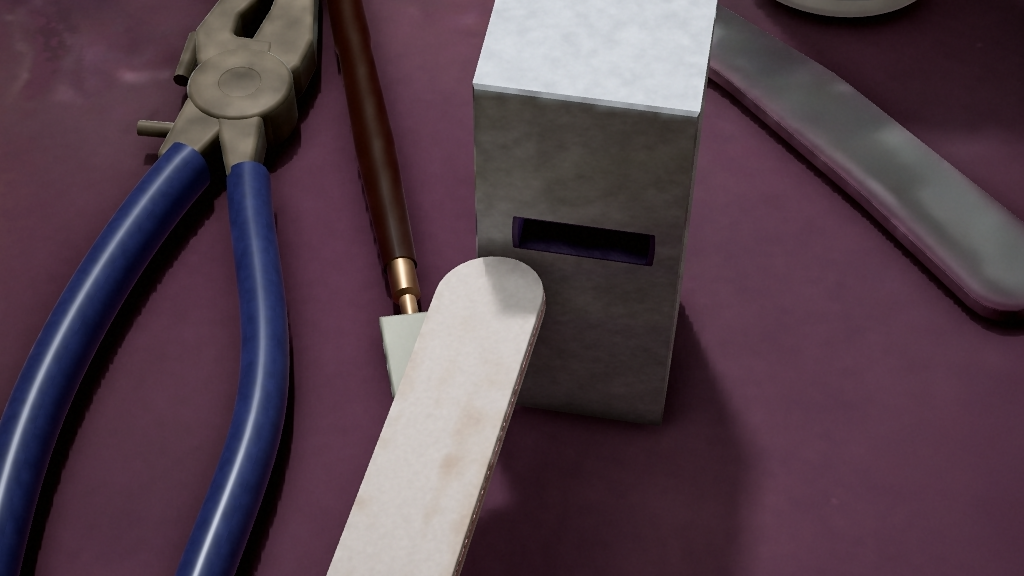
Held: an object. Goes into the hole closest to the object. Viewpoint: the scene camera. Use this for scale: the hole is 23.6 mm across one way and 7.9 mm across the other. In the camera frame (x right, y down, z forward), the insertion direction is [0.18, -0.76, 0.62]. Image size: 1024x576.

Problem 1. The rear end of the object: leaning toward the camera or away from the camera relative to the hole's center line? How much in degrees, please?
Toward, 1.3°
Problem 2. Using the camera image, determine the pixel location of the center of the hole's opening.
(583, 241)
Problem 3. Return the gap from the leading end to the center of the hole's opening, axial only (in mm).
2.5 mm
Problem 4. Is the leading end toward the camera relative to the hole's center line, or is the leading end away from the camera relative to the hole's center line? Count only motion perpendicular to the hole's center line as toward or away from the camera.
Away
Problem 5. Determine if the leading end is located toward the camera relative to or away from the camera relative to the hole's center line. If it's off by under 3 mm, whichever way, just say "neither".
Away
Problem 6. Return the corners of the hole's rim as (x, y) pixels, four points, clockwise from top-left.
(517, 217), (650, 235), (647, 264), (517, 247)
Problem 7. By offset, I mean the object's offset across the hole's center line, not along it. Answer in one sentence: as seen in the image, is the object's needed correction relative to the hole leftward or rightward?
Its needed correction is rightward.
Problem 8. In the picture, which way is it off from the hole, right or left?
left
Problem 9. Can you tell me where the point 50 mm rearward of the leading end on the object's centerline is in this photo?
(424, 486)
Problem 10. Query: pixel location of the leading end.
(503, 263)
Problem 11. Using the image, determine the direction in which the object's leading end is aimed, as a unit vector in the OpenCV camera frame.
[0.25, -0.73, 0.64]
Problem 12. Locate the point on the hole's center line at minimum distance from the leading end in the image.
(580, 252)
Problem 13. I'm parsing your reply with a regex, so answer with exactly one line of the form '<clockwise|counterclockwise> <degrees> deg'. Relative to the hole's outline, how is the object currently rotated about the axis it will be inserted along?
counterclockwise 7.8 deg
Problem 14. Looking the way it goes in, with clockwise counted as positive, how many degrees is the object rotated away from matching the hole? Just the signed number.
-7.8
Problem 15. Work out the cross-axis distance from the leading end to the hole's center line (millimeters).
15.1 mm
